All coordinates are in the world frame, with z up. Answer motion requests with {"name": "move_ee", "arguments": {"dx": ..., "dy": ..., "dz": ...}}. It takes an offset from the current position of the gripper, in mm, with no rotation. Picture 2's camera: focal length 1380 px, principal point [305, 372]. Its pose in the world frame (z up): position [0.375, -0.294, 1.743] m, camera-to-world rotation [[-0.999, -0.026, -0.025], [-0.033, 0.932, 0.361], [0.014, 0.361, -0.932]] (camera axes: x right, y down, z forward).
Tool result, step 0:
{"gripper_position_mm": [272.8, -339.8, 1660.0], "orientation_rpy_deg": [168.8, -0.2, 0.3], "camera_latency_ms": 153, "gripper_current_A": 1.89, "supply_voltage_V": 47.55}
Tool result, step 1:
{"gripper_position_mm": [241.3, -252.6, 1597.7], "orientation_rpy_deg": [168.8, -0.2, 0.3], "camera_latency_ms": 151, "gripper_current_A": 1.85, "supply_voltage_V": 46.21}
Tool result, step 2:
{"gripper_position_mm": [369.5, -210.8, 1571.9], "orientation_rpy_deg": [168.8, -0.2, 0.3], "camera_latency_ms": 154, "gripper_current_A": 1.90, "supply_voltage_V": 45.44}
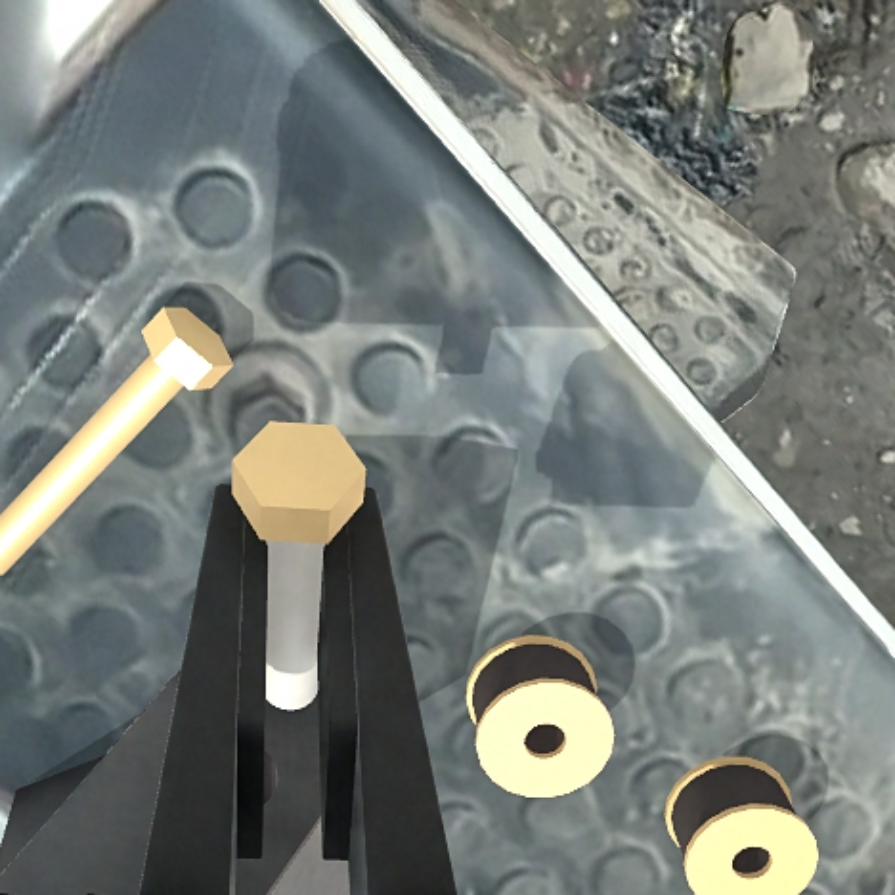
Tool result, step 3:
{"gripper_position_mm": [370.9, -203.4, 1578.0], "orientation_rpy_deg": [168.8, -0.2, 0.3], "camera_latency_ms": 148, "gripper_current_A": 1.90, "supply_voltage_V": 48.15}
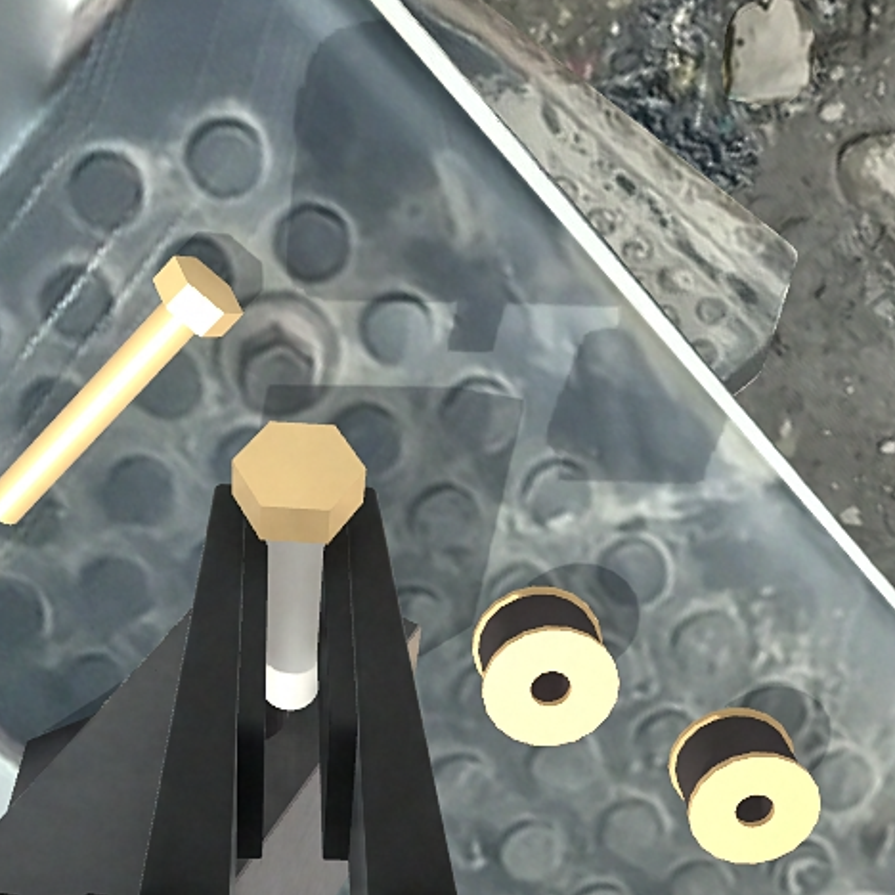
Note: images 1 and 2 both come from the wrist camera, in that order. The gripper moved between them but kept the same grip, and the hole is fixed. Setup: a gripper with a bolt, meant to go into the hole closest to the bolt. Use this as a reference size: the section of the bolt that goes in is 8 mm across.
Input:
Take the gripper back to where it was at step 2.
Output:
{"name": "move_ee", "arguments": {"dx": -1.4, "dy": -7.4, "dz": -6.1}}
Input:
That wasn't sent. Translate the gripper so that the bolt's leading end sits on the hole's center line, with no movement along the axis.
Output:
{"name": "move_ee", "arguments": {"dx": 6.1, "dy": -0.8, "dz": -2.5}}
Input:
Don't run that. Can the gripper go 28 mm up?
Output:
{"name": "move_ee", "arguments": {"dx": 0.0, "dy": 0.0, "dz": 28.0}}
